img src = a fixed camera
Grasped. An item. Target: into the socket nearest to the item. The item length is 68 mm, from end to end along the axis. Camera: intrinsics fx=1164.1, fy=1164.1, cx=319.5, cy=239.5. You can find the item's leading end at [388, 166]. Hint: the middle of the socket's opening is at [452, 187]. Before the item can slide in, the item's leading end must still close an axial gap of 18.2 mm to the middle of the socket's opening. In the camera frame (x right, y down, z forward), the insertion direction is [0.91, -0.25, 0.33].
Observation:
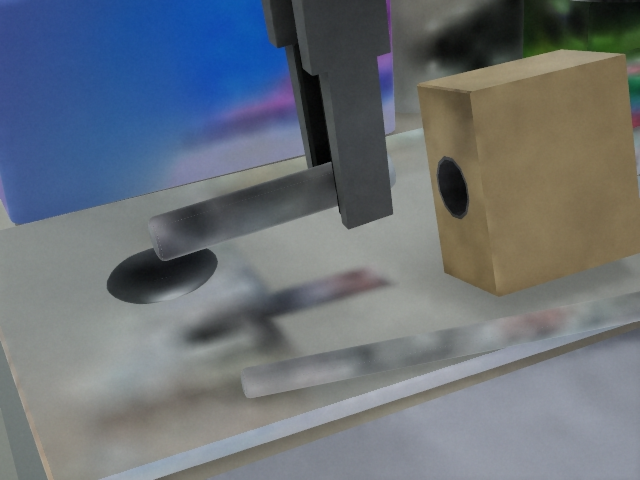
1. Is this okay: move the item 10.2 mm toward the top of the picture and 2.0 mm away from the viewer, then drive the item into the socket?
No. That move goes the wrong way. Swing the item's back end 2.6° toward the top of the picture and 2.6° toward the viewer, pivoting on its leading end. Move the item 10.2 mm toward the bottom of the picture and 2.0 mm away from the viewer. Then push it straight in.
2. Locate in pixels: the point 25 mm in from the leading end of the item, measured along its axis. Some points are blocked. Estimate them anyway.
[304, 193]
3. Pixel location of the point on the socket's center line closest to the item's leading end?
[394, 203]
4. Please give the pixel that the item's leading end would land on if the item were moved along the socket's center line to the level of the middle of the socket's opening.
[446, 151]
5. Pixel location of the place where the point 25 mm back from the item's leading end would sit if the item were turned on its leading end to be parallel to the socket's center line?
[304, 188]
